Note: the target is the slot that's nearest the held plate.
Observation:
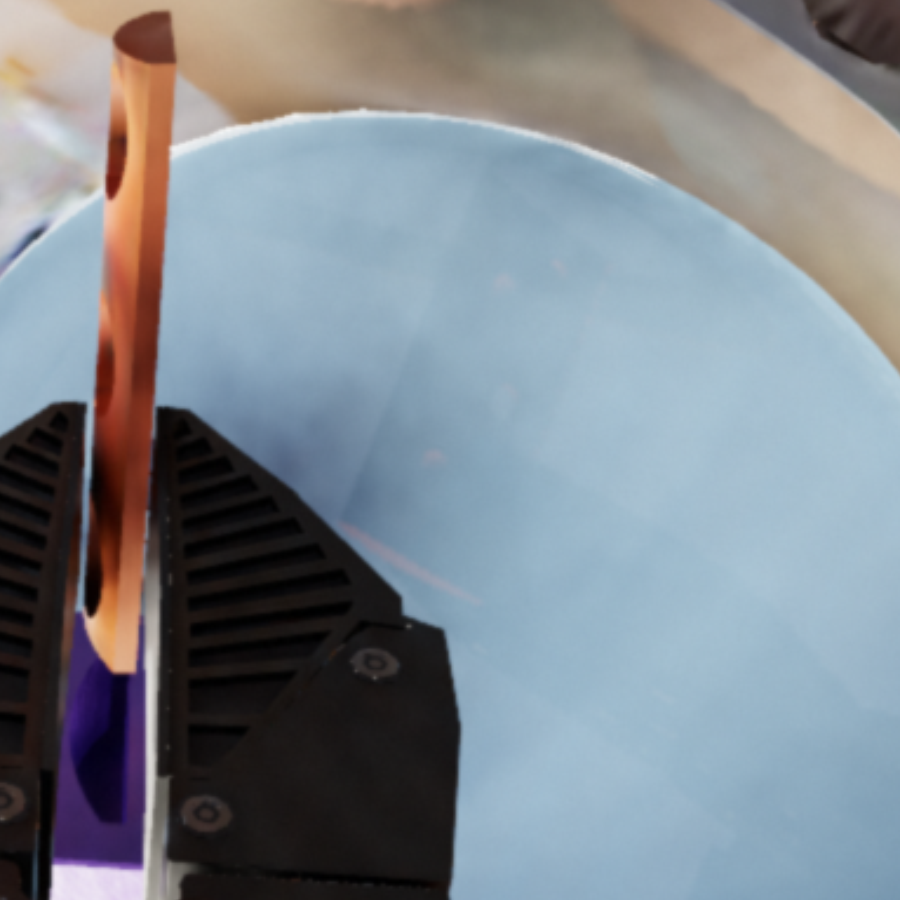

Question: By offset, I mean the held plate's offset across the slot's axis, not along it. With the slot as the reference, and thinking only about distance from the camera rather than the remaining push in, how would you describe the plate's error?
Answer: Closer to the camera than the target
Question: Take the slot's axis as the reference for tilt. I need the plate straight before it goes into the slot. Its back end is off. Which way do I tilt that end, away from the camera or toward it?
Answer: Toward the camera.
